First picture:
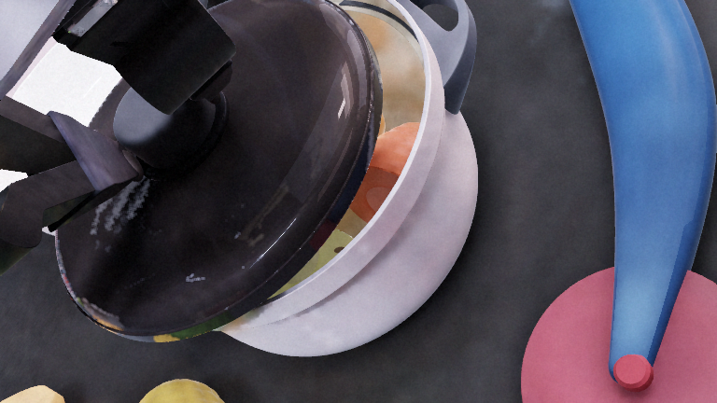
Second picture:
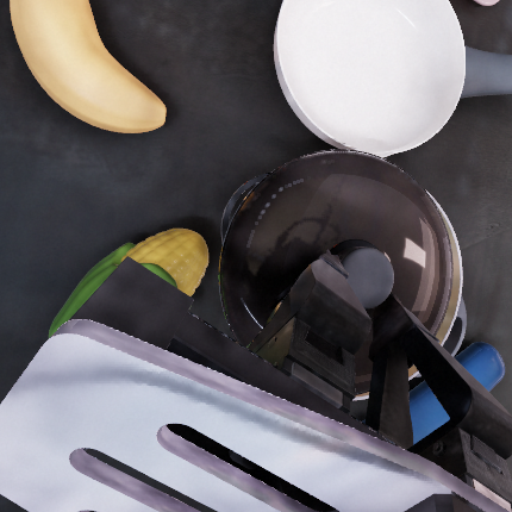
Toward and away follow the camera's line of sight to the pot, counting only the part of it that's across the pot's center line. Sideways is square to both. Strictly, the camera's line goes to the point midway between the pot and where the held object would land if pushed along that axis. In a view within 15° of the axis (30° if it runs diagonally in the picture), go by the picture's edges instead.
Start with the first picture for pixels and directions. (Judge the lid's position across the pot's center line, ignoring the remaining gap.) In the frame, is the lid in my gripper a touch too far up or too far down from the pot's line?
down
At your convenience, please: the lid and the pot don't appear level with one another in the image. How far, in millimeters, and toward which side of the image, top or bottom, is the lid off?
Toward the bottom, 12.7 mm
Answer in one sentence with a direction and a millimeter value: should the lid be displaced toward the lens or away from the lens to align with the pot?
It should be displaced 1.2 mm toward the lens.
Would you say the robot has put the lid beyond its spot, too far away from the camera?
Yes
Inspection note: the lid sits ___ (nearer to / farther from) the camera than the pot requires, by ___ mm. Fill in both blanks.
Farther from, 1.2 mm
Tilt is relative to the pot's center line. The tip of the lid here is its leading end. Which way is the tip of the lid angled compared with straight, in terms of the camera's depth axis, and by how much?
Toward the camera, 1.6°
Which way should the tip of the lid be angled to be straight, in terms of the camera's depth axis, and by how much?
Away from the camera, 1.6°
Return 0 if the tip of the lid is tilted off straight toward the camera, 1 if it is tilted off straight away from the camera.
0
